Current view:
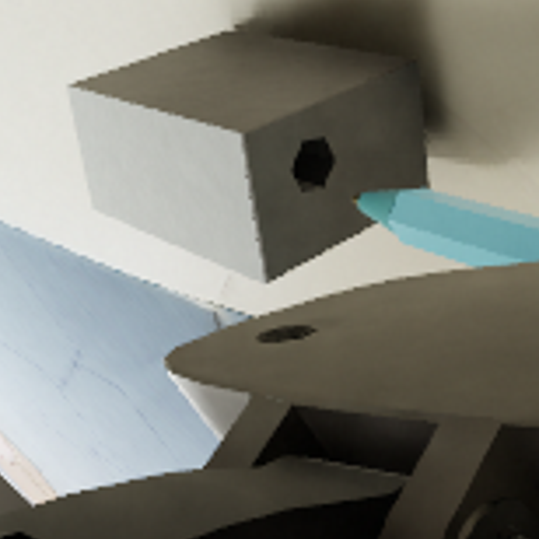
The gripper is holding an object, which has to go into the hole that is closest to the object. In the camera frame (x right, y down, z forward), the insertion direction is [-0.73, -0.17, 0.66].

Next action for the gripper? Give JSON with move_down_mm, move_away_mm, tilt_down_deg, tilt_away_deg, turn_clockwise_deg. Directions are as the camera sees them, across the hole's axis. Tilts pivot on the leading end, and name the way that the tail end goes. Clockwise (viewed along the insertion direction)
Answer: {"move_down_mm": -3.1, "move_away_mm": 1.8, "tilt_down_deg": 0, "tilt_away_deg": 12, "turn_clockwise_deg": 0}
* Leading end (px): x=352, y=197
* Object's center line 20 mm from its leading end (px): x=439, y=223
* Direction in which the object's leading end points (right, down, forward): [-0.59, -0.11, 0.80]
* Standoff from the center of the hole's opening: 11.4 mm
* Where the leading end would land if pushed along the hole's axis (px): x=299, y=181
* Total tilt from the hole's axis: 11.8 degrees
